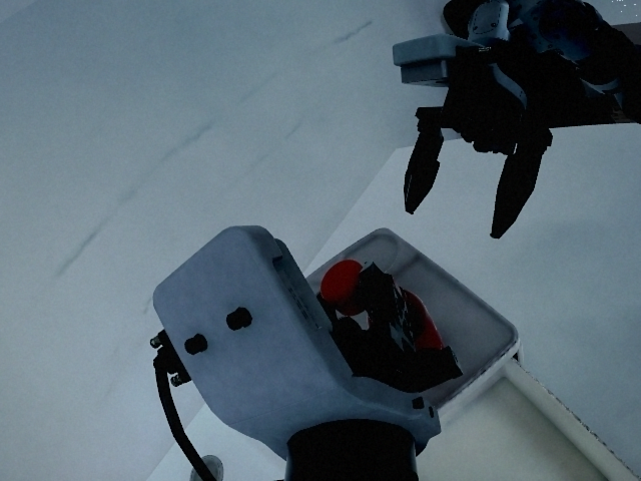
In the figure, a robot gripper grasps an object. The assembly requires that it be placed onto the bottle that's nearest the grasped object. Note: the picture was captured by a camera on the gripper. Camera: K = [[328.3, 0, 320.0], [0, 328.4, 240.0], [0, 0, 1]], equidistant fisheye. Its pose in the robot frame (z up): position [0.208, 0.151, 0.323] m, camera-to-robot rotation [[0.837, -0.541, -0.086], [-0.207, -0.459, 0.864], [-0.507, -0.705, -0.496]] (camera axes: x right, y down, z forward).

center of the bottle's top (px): (376, 286)
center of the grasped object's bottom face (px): (356, 295)
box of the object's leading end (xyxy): [337, 275, 377, 316]
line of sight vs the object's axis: 47°
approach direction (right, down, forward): [0.51, 0.71, 0.50]
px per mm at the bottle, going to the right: 1.6
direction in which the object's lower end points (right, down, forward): [0.60, 0.61, 0.52]
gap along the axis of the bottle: 4.1 mm
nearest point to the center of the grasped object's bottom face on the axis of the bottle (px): (374, 282)
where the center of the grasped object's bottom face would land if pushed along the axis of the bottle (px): (359, 299)
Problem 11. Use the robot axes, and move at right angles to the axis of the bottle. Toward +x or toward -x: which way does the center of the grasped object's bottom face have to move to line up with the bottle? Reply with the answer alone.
+x
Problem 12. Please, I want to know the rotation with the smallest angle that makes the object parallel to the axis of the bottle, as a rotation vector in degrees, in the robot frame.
[-3, 7, 0]
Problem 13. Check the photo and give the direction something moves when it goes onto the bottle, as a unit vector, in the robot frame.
[0.00, 0.00, -1.00]
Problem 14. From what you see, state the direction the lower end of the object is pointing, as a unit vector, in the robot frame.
[0.12, 0.05, -0.99]
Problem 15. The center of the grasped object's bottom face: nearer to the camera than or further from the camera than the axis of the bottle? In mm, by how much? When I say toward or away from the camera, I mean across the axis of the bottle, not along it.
0.5 mm nearer
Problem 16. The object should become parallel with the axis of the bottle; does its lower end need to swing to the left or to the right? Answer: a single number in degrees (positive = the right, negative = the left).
-7
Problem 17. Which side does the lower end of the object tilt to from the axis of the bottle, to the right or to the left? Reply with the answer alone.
right
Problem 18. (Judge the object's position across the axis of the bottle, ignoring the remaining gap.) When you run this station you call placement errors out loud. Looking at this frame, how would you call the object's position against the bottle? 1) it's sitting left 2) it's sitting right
1
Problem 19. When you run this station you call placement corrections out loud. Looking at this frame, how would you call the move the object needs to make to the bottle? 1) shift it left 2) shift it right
2
